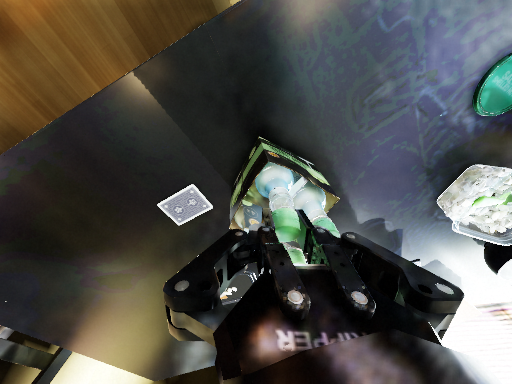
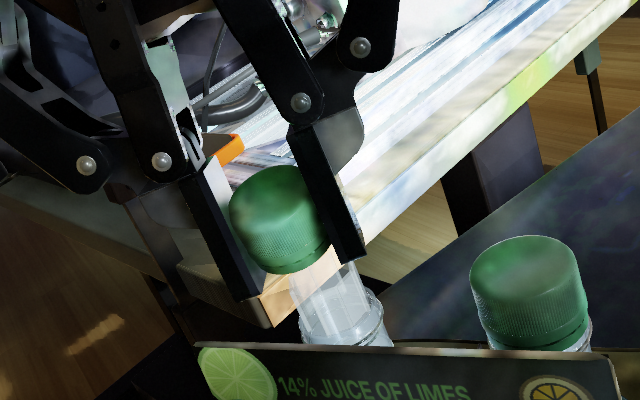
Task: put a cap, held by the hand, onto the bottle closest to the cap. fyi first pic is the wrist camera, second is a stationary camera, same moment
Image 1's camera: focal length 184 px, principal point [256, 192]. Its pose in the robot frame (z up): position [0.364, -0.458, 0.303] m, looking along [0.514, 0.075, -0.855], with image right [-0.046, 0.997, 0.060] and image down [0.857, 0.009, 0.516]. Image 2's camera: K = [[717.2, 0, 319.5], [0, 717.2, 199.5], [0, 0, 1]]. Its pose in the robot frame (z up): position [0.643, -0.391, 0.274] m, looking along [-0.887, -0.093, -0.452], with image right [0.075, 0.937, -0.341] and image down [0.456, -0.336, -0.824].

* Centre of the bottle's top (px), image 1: [284, 214]
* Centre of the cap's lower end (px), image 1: [283, 216]
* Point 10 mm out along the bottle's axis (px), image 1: [286, 221]
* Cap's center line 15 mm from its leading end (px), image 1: [285, 231]
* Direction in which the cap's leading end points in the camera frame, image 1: [0.00, -0.70, 0.72]
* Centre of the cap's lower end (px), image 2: [294, 240]
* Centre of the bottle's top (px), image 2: [320, 274]
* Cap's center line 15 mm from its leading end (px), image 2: [273, 204]
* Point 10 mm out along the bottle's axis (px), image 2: [308, 246]
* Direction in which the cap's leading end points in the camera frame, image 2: [0.35, 0.68, 0.64]
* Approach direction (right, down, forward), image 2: [0.34, 0.82, 0.45]
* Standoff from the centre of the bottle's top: 10.3 mm
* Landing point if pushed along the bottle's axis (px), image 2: [306, 268]
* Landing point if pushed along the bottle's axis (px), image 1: [281, 209]

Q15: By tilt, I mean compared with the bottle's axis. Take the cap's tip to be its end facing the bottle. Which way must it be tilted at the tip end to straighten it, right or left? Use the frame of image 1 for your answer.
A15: left

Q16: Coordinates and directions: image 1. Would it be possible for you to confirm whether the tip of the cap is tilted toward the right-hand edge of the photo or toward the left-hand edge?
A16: It is tilted toward the right-hand edge.

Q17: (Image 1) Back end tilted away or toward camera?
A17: away

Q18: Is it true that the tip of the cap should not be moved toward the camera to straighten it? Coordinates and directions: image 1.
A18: Yes

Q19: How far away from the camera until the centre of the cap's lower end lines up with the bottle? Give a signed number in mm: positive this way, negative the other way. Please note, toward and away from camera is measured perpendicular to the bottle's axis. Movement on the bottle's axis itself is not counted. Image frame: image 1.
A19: 6.2

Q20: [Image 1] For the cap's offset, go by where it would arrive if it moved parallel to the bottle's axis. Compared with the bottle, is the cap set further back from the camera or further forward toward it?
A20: Further forward

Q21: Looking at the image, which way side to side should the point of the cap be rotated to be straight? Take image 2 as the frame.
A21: Left

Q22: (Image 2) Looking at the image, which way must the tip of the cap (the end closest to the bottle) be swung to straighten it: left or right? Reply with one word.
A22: left

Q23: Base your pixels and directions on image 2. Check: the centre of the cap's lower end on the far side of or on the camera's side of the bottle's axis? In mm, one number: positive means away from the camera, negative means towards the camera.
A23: 5.7

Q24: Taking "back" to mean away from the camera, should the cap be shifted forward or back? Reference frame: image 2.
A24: forward
